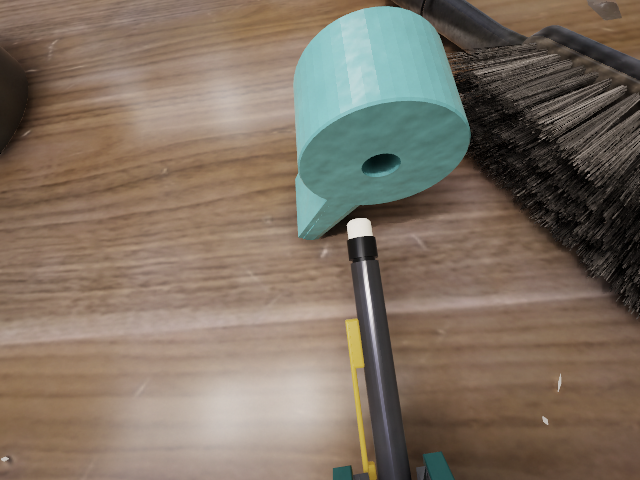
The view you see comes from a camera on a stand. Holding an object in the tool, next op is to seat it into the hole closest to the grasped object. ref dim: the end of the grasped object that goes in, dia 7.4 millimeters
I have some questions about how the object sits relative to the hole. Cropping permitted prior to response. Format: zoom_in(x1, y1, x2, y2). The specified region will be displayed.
zoom_in(240, 110, 480, 350)
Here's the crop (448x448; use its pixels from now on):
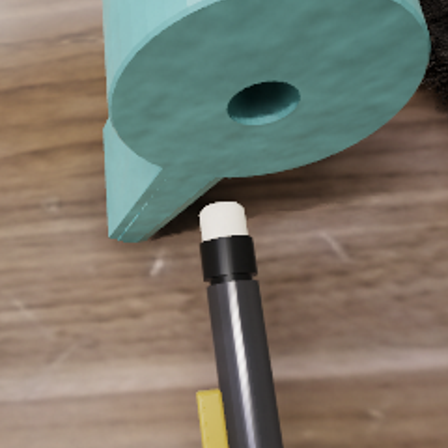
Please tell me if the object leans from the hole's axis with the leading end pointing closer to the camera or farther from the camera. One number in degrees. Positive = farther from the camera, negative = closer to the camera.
-9
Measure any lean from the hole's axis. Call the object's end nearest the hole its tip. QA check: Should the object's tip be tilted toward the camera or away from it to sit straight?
The tip should be tilted 9° away from the camera.
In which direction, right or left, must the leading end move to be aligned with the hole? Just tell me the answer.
right
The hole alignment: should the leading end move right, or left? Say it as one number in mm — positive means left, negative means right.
-8.1
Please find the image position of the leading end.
x=220, y=206
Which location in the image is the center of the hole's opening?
x=263, y=104
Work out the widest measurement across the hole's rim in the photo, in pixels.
75
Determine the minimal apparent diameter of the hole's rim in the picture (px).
41
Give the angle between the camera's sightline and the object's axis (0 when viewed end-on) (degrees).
75
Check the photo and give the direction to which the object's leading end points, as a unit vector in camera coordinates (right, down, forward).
[-0.11, -0.97, 0.21]
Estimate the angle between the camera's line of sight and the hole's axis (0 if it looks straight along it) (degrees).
56
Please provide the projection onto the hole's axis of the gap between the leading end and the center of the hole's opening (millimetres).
15.8
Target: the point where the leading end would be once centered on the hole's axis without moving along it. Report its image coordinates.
x=280, y=200
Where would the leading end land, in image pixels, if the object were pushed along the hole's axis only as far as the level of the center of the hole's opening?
x=208, y=111
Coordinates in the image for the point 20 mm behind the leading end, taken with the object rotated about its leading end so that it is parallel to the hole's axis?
x=239, y=350
